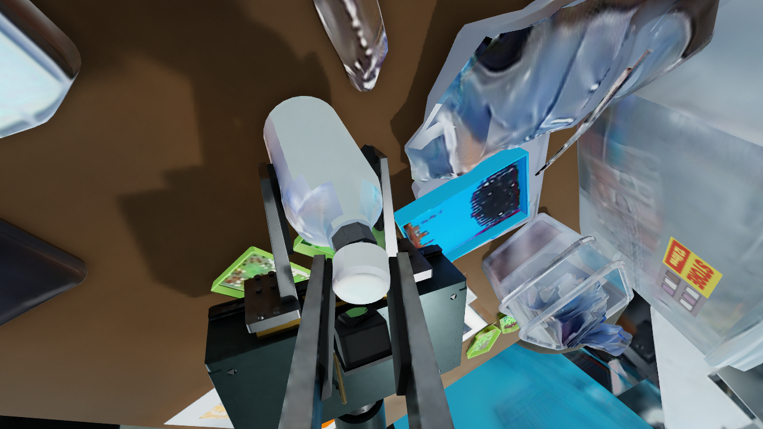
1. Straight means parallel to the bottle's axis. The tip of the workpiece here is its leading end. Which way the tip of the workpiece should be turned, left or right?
It should be turned to the left.

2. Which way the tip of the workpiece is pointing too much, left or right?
It points too much to the right.

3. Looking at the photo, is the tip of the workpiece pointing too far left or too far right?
It's pointing too far right.

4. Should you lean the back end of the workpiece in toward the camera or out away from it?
away

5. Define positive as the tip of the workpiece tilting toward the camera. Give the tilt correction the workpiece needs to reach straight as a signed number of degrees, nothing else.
6

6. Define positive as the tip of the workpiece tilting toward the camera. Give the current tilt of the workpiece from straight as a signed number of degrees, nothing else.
-6

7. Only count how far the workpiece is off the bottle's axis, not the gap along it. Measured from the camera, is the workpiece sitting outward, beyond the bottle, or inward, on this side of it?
Outward

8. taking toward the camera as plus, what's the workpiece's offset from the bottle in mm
-1.1 mm
